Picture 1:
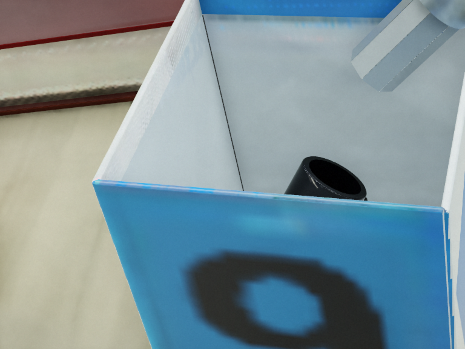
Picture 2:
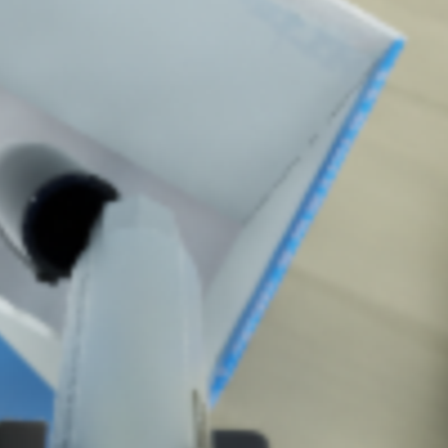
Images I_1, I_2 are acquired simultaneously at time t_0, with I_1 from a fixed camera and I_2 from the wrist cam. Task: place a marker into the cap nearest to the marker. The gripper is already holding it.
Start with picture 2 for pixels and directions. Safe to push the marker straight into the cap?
No. Swing the marker's rear end 18.7° right and 2.8° up in the image, pivoting on its leading end. Move the marker 0.9 mm left and 7.5 mm down in the image. Then guide it straight in.
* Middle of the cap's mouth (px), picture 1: (335, 176)
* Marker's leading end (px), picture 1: (372, 70)
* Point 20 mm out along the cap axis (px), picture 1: (366, 122)
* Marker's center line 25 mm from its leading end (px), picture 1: (431, 13)
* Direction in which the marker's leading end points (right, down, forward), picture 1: [-0.57, 0.56, 0.60]
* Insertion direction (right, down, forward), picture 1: [-0.42, 0.80, 0.42]
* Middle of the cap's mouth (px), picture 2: (75, 227)
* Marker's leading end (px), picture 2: (135, 238)
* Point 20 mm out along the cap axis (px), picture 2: (105, 255)
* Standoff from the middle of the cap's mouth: 36.0 mm
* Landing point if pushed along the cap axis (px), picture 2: (79, 190)
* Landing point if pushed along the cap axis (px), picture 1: (314, 171)
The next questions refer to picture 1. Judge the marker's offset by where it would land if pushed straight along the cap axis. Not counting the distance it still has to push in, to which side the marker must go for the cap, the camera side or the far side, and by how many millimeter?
To the far side, 4.4 mm.
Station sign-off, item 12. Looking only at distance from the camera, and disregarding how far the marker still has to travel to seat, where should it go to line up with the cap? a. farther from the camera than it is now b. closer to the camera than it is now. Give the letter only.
a
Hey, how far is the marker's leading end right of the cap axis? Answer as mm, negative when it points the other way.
-6.1
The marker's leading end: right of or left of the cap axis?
Left
